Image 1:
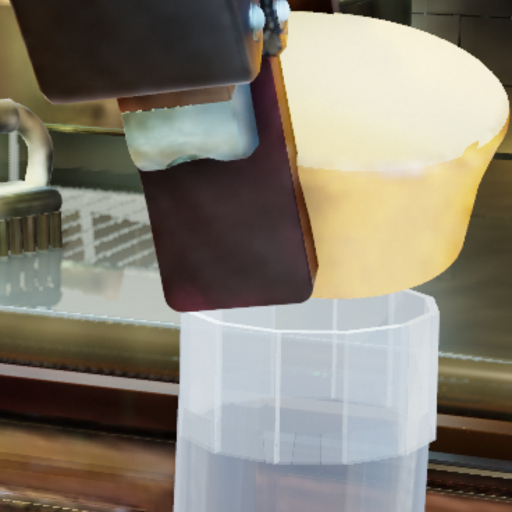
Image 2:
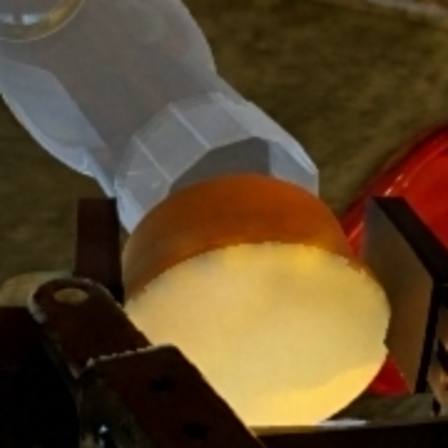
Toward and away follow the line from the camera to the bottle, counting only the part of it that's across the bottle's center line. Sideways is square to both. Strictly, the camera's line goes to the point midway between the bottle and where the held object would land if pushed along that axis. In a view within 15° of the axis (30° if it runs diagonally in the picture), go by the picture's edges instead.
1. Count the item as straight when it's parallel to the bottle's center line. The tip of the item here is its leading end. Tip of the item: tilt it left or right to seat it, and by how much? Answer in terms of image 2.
Left by 17.9°
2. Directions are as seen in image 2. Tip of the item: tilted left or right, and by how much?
Right by 17.9°
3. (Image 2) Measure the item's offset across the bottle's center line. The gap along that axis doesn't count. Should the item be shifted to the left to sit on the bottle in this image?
No
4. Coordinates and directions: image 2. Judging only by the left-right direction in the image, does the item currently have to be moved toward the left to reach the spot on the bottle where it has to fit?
No
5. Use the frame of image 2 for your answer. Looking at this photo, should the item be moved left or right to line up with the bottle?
It should be moved right.
